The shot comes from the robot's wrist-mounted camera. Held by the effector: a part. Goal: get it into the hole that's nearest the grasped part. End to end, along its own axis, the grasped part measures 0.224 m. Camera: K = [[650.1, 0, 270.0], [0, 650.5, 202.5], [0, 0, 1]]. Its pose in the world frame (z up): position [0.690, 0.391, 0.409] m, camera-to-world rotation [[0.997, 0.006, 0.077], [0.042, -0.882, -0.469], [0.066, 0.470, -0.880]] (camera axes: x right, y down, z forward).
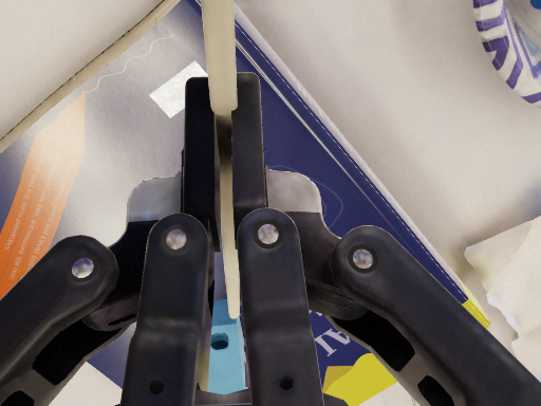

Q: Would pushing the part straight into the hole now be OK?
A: No. Shift the part 6.8 mm left and 1.7 mm toward the camera. Then push it straight in.
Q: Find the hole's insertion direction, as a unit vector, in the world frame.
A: [0.02, -0.83, -0.56]
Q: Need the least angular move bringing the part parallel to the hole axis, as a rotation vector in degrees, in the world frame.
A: [1, 1, -1]
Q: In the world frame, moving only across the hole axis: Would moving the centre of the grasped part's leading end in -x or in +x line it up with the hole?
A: -x
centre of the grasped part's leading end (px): (234, 315)
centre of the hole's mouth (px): (219, 341)
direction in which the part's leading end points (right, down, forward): [-0.03, 0.49, 0.87]
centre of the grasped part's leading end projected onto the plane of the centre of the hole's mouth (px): (234, 336)
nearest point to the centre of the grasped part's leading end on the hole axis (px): (218, 320)
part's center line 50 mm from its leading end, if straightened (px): (234, 270)
